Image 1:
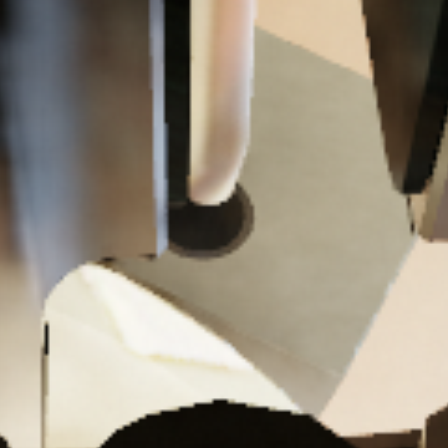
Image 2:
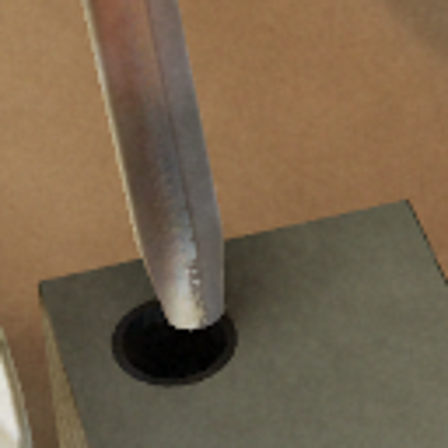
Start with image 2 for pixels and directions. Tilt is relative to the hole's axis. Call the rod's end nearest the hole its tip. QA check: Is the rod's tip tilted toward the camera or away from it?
The tip is tilted 7.3° toward the camera.
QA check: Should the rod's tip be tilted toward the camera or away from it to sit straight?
The tip should be tilted 7.3° away from the camera.
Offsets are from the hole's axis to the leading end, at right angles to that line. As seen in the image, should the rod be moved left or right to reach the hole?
Left
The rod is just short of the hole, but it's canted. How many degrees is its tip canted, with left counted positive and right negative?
-5.8°
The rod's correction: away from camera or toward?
Toward the camera.
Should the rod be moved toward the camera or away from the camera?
toward the camera
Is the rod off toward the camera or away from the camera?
away from the camera
